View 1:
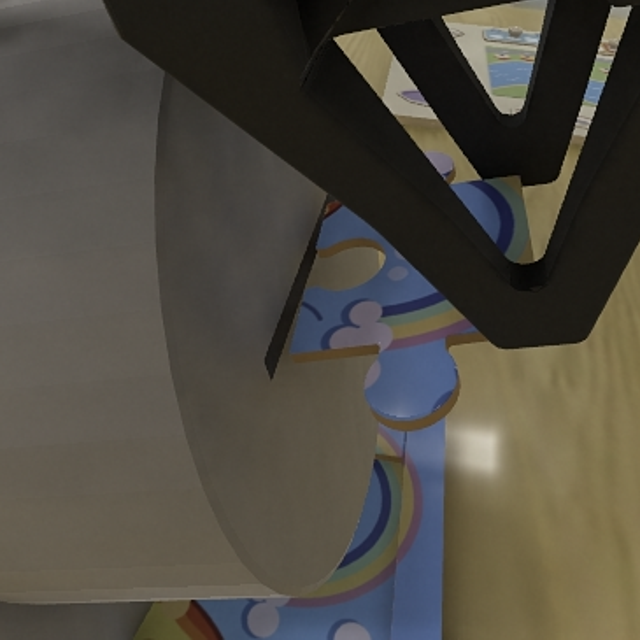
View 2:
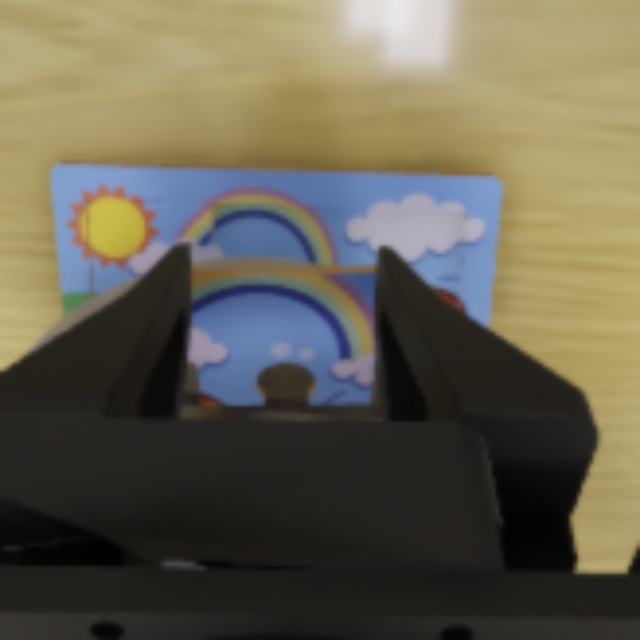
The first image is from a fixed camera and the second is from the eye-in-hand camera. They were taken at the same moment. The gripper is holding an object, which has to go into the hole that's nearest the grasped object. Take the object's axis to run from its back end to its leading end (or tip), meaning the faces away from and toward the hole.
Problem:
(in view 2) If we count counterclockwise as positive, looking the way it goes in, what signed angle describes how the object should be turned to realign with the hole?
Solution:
-6°

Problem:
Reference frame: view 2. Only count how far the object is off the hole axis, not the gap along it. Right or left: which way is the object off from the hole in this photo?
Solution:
It's off to the right.

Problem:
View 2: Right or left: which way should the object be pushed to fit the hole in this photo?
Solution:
It should be pushed to the left.

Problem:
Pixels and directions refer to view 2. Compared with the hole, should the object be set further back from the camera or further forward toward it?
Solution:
Further back
